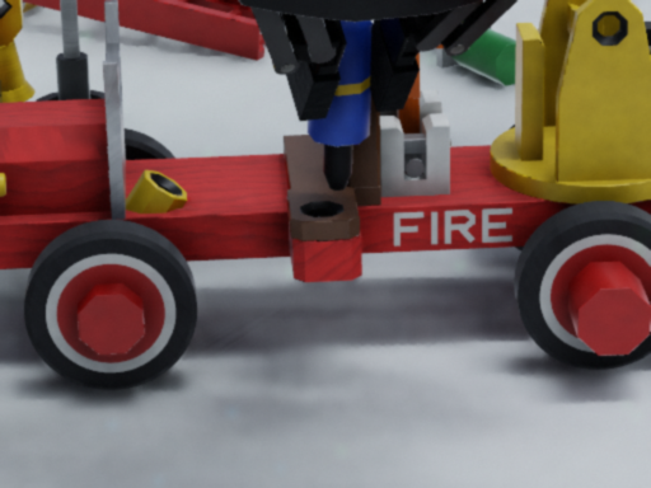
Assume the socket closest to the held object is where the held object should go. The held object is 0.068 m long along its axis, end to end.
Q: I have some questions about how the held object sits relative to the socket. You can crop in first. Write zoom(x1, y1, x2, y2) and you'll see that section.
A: zoom(260, 90, 440, 270)
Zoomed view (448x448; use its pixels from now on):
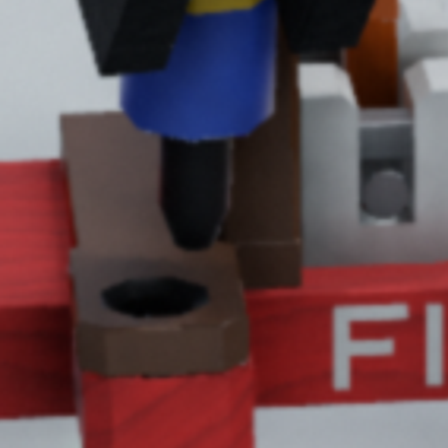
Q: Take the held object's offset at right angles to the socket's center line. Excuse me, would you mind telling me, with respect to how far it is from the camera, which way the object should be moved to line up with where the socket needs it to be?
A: Nearer the camera
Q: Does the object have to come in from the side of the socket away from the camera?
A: Yes
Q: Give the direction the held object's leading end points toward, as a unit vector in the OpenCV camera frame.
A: [-0.02, 0.90, 0.43]
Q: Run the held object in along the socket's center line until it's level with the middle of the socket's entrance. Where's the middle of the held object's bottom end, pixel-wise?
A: (194, 280)
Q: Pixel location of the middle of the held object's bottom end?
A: (193, 244)
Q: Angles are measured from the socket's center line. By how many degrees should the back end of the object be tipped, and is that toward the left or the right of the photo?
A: 2.2°, toward the left.
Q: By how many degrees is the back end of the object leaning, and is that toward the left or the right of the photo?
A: 2.2°, toward the right.
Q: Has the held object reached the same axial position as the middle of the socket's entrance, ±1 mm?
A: no
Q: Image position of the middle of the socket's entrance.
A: (155, 297)
